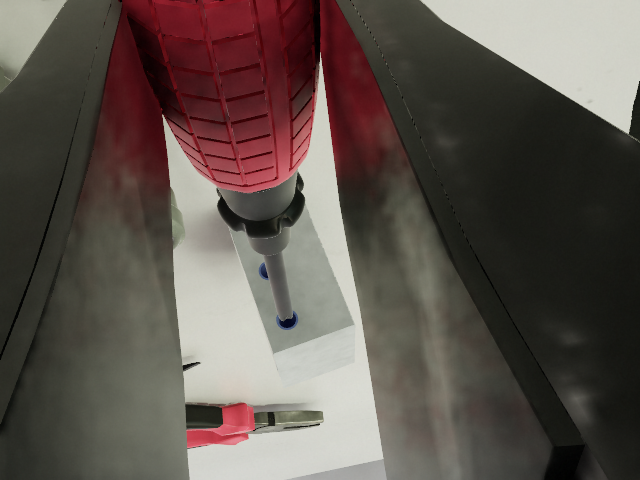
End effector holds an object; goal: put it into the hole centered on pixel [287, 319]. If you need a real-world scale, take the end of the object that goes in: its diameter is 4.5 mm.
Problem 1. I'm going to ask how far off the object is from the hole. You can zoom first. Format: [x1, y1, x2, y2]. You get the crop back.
[210, 260, 380, 430]
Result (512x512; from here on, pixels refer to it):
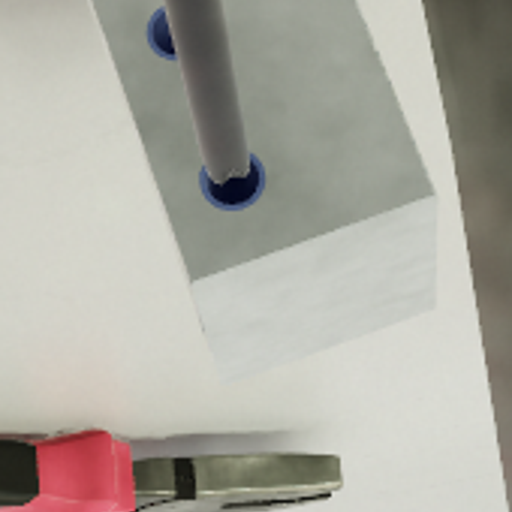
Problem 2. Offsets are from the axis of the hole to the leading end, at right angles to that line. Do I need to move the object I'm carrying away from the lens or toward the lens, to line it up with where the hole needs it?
I need to move it away from the lens.
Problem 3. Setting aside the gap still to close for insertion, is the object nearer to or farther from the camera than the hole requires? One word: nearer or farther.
nearer
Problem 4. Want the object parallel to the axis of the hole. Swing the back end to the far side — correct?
yes
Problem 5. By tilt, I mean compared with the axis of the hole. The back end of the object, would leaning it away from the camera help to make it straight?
Yes
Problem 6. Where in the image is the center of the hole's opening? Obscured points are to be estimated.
(232, 179)
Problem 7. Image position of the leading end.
(228, 171)
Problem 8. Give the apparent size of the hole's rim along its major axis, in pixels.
54 px
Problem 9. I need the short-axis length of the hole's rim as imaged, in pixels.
50 px
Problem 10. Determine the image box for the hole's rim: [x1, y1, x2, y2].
[205, 154, 259, 204]
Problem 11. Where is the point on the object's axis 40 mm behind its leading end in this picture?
(202, 44)
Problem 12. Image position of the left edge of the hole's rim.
(206, 185)
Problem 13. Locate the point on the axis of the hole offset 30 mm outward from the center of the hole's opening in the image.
(209, 73)
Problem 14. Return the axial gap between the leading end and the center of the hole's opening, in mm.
27.7 mm
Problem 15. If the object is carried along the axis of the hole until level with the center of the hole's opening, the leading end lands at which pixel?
(248, 261)
